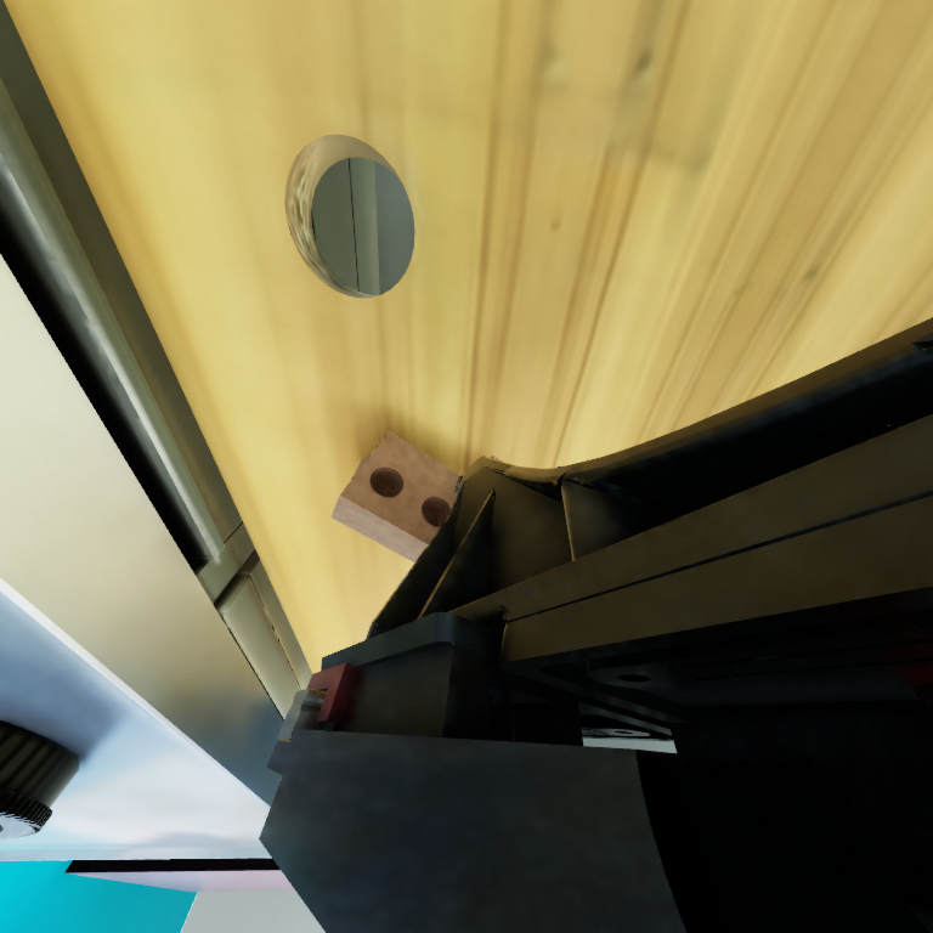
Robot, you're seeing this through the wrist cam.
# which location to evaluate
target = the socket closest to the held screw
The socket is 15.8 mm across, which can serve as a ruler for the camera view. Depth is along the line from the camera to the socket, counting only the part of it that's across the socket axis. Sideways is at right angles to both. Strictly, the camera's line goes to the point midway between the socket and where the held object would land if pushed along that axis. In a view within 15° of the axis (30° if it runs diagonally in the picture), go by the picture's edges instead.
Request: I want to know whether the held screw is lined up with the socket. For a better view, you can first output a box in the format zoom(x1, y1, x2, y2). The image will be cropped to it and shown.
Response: zoom(400, 430, 530, 560)
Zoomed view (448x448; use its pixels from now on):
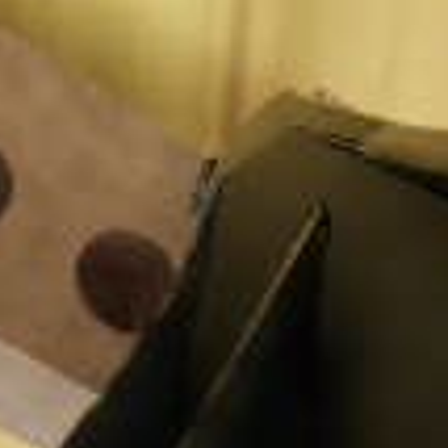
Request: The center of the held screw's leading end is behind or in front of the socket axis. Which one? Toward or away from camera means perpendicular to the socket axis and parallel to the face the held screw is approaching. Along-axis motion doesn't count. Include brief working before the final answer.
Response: Leading end at [198, 221], socket at [128, 280]
Gap along the axis ≈ 14.2 mm
Pushed straight in, it lands at [153, 262]
Its miss has a component of 30.1 px away from the viewer
Scale that way ≈ 5.89 px/mm
Offset = 30.1 / 5.89 = 5.1 mm
=> behind
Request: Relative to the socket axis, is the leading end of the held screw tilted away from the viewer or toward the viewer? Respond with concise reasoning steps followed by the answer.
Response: Leading end at [198, 221]
20 mm back along its center line: [293, 132]
If it were straight, that would be at [273, 151]
The difference has a component of 30.8 px away from the viewer
At about 5.84 px/mm, that's 30.8 / 5.84 = 5.3 mm
Its tail end leans asin(5.3 / 20) = 15° that way, so its leading end points toward the viewer
=> toward
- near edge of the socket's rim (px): [91, 313]
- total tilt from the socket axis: 15°
